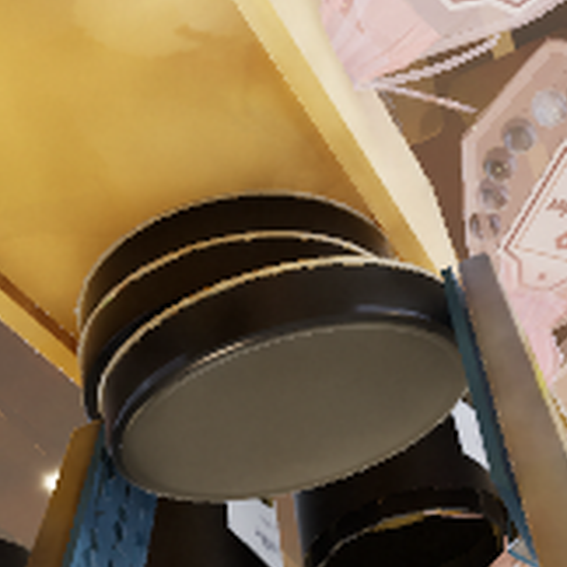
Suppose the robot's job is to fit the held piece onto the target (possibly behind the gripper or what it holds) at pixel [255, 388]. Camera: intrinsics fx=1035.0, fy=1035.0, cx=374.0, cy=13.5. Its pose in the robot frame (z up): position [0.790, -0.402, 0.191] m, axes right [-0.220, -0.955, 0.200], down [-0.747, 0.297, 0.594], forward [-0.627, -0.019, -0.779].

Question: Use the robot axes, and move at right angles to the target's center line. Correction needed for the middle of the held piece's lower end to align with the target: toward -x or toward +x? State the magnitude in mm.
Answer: -x, 14.3 mm
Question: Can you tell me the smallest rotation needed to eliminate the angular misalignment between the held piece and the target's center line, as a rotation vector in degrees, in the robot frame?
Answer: [-2, 8, 0]
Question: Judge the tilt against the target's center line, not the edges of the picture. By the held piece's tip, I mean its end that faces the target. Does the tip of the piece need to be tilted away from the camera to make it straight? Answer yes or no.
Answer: yes
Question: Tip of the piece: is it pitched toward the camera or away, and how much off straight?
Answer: Toward, 7°
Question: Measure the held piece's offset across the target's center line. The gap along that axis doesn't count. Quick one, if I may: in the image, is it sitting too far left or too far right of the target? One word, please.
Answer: right
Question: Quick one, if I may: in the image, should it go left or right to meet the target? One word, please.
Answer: left
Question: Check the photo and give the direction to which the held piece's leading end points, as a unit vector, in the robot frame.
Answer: [0.13, 0.03, -0.99]
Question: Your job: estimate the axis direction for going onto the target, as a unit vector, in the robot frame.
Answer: [0.00, 0.00, -1.00]
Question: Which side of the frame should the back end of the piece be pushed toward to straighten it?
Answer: Left
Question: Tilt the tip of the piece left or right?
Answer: Right
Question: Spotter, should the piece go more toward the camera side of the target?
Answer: No
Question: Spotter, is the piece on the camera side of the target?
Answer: Yes
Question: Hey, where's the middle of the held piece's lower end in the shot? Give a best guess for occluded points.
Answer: (288,365)
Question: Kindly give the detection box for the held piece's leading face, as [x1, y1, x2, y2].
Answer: [98, 255, 463, 455]
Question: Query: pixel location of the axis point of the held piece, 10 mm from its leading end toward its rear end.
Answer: (300,417)
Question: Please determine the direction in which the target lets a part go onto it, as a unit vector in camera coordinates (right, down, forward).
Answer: [-0.20, -0.59, 0.78]
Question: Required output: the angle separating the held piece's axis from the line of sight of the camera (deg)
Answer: 63°
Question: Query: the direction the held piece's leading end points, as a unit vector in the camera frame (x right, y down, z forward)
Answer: [-0.26, -0.68, 0.69]
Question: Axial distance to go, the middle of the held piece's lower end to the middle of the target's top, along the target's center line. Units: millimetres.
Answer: 7.0 mm
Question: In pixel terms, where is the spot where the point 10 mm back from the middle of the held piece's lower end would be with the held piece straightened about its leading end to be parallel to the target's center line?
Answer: (296,414)
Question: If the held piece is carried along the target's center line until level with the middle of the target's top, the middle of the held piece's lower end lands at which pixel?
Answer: (283,332)
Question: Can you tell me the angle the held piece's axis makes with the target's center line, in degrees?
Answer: 8°
